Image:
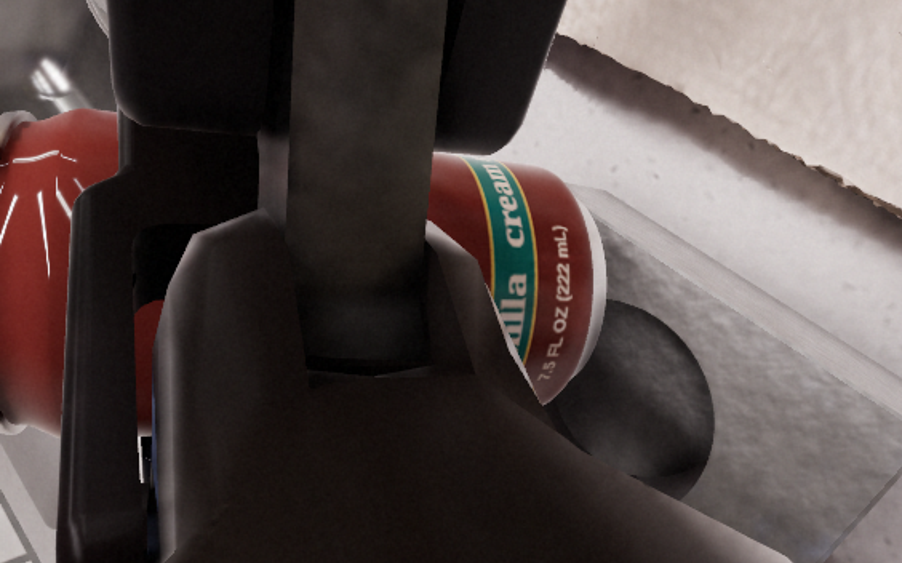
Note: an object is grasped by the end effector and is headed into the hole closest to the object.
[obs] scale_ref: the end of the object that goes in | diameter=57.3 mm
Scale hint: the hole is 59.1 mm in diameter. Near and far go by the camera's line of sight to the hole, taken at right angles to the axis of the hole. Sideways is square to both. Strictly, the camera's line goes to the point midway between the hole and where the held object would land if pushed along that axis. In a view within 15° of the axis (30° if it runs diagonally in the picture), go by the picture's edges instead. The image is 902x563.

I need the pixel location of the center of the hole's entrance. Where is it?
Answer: (599, 409)
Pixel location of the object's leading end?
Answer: (553, 287)
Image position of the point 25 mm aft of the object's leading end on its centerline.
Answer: (457, 284)
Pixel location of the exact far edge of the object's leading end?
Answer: (514, 328)
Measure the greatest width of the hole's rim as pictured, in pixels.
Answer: 231
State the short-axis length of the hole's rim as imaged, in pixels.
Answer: 203
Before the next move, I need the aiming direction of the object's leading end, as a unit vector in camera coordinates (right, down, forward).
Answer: [0.90, 0.03, 0.44]
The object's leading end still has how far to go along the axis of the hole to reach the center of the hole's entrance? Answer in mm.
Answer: 15.8 mm
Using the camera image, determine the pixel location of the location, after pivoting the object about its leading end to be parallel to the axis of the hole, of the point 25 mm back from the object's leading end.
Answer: (503, 295)
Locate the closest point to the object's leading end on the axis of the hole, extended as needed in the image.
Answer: (576, 425)
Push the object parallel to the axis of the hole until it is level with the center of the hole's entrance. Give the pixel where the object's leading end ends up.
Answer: (578, 283)
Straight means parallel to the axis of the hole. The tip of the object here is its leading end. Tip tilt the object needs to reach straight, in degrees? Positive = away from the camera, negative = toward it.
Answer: +32°
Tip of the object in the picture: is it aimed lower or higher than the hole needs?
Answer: lower
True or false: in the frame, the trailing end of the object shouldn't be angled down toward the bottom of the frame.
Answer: False
